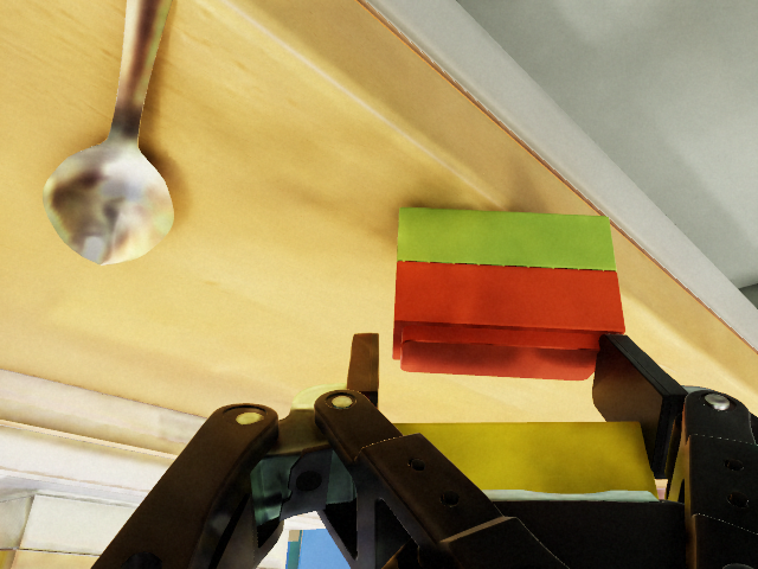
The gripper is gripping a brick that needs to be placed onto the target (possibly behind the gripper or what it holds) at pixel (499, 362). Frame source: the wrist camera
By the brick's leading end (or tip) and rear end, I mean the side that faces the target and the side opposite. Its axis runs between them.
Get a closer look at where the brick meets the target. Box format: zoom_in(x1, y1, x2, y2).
zoom_in(350, 169, 750, 569)
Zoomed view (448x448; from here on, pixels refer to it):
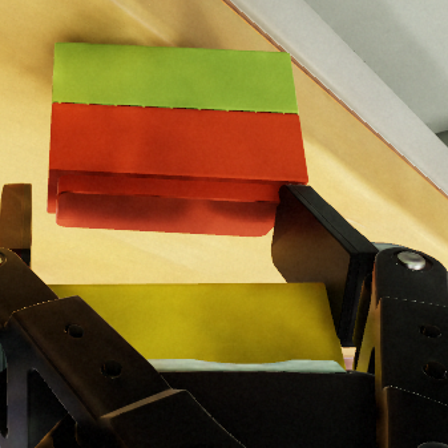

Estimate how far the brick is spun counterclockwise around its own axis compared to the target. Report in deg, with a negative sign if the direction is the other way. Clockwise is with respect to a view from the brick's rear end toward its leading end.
-1

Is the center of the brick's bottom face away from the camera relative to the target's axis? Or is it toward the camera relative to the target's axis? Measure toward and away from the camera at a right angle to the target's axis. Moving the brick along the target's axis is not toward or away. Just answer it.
Toward

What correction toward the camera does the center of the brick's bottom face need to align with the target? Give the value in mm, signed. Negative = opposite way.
-12.3
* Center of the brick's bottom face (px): [161, 301]
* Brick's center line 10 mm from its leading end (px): [166, 346]
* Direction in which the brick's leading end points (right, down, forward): [-0.01, -0.88, 0.48]
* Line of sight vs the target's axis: 70°
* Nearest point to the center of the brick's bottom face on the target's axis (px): [171, 313]
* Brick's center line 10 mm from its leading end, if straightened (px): [163, 346]
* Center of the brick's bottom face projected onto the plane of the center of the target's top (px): [158, 199]
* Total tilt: 4°
